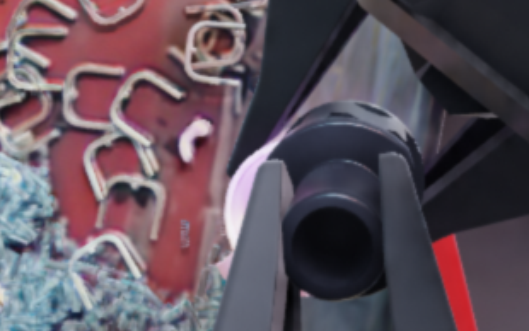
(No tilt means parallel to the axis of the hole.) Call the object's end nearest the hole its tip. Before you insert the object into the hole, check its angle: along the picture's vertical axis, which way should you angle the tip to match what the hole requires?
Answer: Down
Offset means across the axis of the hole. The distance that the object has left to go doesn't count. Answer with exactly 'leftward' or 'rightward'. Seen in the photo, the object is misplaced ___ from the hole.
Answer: rightward
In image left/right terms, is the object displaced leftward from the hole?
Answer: No
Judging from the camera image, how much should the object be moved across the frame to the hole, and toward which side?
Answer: 9.7 mm toward the left
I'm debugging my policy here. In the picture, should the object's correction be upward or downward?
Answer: Downward
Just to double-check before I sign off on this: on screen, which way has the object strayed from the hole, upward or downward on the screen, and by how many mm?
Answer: Upward, 9.9 mm
